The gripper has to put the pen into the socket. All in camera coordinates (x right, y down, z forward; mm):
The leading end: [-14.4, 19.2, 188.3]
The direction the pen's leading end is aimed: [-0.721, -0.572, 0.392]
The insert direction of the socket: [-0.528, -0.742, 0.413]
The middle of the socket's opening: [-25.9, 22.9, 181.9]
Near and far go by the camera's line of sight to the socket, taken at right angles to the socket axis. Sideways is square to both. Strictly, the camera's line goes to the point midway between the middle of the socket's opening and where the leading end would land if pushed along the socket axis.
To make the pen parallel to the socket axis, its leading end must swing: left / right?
Right
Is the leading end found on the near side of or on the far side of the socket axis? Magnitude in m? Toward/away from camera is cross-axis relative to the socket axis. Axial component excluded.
0.0053 m to the far side
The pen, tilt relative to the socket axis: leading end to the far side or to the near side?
Far side
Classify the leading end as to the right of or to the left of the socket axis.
Right
